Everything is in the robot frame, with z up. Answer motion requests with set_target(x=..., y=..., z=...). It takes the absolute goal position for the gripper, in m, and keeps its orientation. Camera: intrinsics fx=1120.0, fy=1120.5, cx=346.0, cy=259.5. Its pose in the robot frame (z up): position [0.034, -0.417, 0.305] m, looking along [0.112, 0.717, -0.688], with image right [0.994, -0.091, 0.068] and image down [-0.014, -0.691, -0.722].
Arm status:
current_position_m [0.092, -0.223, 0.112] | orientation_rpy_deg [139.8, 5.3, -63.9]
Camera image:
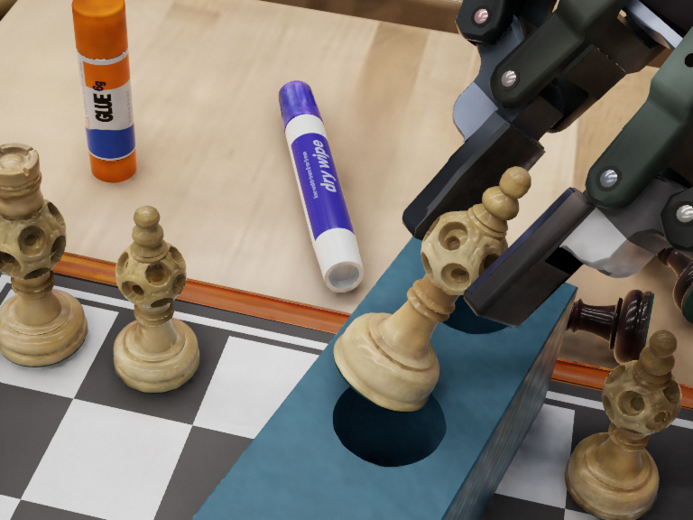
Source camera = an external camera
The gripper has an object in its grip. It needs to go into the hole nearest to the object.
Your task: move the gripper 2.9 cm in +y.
set_target(x=0.092, y=-0.194, z=0.112)
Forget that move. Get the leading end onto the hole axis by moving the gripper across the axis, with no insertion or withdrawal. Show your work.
Now at [0.092, -0.223, 0.112]
Move by [0.002, -0.009, 0.000]
x: 0.092 + 0.002 = 0.094
y: -0.223 - 0.009 = -0.232
z: 0.112 + 0.000 = 0.112
Answer: set_target(x=0.094, y=-0.232, z=0.112)
